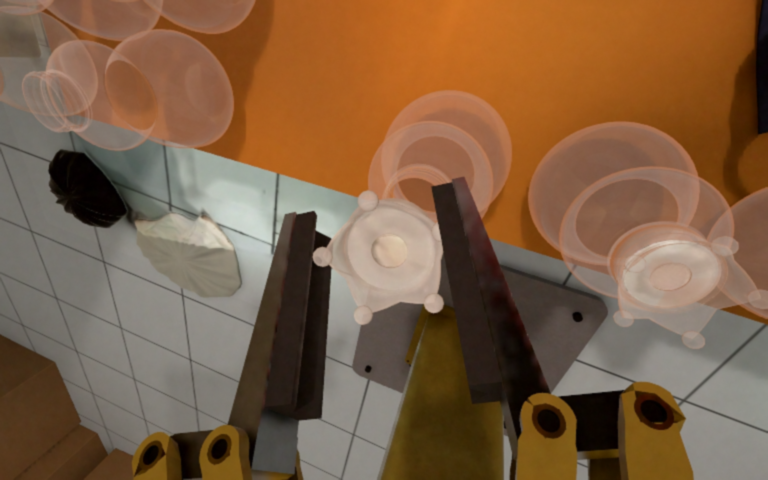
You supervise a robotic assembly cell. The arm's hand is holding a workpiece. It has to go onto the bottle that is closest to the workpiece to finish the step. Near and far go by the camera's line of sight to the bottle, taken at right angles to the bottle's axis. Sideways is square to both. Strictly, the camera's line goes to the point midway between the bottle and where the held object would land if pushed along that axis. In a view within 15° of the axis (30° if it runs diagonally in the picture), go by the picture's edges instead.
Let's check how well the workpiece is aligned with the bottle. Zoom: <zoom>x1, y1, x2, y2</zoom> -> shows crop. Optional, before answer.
<zoom>280, 140, 480, 340</zoom>
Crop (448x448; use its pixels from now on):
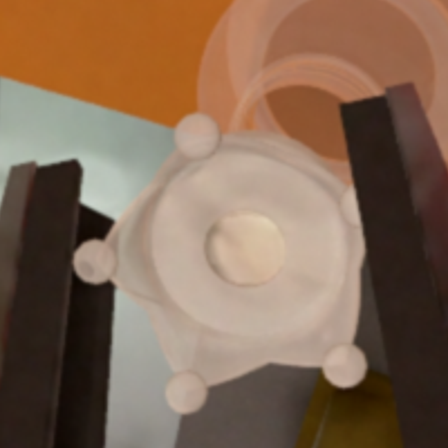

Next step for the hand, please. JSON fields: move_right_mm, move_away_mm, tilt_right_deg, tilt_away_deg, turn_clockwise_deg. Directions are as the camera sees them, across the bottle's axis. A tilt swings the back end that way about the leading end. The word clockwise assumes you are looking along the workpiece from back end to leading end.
{"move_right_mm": 0.7, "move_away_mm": -4.6, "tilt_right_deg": -4, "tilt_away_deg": 14, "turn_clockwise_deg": 0}

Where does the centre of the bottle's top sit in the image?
[301, 154]

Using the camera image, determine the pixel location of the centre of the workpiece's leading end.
[253, 225]

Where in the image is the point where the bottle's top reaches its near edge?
[341, 88]

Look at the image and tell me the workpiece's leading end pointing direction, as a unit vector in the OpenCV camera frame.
[0.13, -0.29, 0.95]

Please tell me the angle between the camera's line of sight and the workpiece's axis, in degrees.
18 deg

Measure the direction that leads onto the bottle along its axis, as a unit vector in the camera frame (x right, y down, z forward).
[0.30, -0.44, 0.85]

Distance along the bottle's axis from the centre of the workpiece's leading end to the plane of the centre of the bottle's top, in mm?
30.6 mm

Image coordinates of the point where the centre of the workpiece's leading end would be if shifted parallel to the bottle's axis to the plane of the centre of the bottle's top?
[289, 168]
